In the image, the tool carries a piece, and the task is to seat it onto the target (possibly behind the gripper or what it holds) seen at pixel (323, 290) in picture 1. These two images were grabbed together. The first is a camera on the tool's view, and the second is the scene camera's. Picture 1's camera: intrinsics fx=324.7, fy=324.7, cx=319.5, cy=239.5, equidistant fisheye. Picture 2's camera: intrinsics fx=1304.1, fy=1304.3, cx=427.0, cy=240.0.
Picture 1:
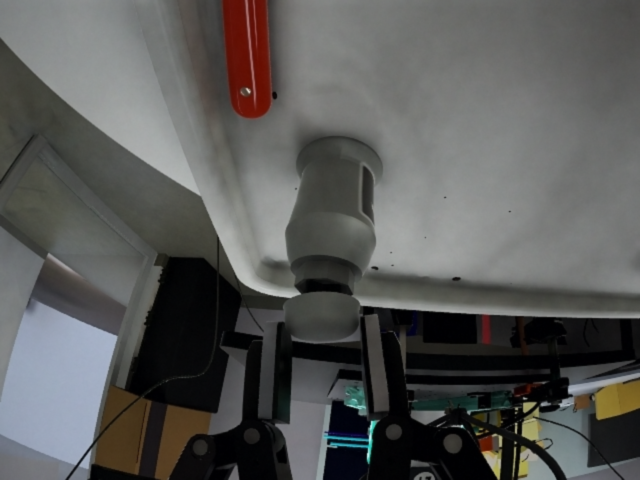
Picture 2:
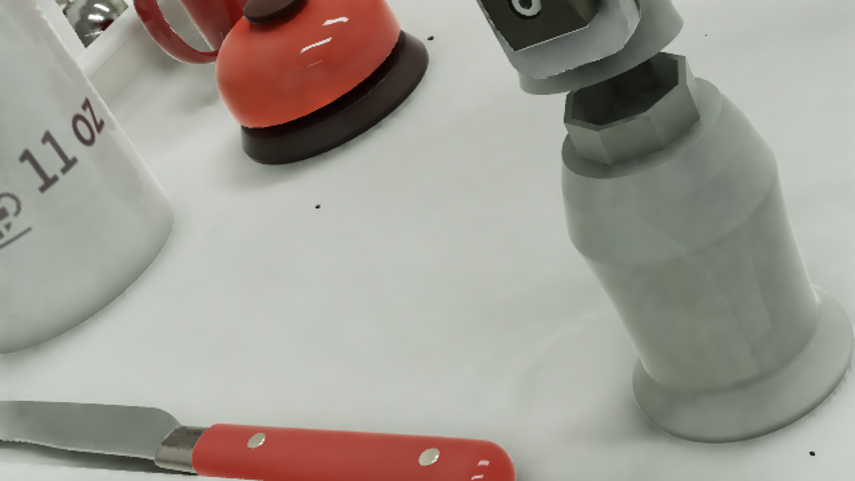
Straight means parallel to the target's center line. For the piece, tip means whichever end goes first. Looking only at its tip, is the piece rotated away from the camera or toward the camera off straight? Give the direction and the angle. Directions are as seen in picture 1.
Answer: Away from the camera, 3°
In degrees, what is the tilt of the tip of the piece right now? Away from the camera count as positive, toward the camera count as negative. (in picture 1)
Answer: +3°
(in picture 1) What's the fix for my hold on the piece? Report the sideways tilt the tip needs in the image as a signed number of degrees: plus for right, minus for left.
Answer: 8°
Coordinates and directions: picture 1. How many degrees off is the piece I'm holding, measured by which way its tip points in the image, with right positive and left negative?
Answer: -8°
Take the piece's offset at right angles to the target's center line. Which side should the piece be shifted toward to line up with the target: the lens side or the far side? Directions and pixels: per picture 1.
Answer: the far side
